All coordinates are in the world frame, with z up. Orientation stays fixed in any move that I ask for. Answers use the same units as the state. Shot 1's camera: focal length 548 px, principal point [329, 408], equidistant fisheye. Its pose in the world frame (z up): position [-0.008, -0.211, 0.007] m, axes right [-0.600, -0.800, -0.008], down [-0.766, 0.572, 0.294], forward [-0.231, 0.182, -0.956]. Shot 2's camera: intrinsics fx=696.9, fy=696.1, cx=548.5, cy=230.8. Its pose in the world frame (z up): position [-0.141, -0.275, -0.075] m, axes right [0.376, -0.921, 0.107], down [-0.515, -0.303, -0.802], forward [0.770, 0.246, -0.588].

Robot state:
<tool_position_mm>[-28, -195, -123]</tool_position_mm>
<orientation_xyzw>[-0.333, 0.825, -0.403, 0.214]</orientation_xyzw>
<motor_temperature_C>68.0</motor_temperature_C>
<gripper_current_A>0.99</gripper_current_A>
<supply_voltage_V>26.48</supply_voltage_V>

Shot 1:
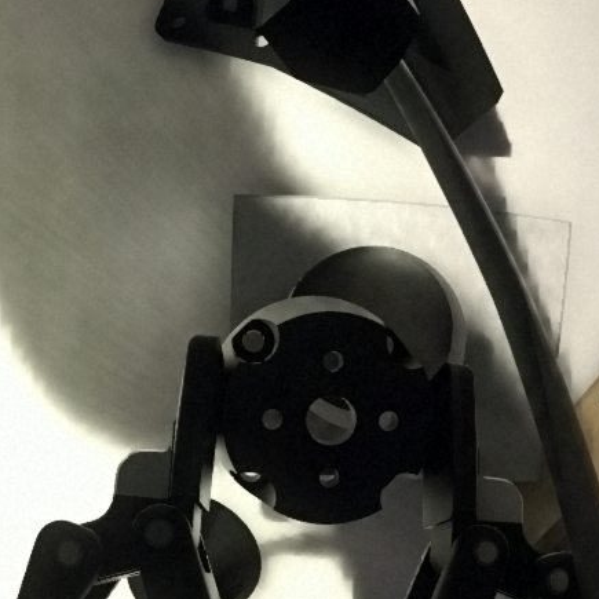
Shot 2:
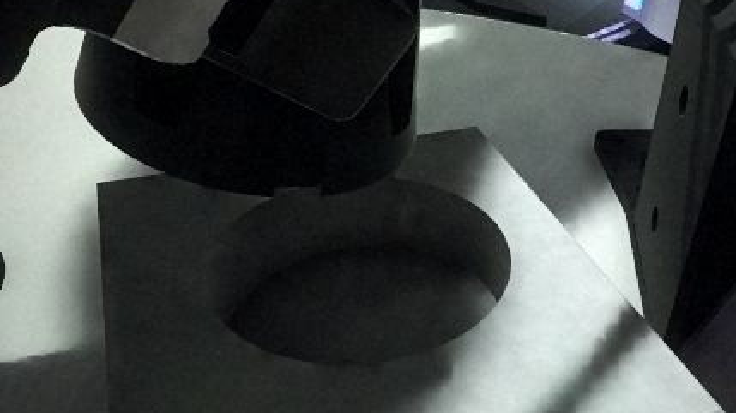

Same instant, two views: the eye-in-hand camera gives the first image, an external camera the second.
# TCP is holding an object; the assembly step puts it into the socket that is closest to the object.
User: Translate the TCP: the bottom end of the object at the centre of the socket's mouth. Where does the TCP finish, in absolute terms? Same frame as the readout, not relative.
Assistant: [-29, -218, -153]
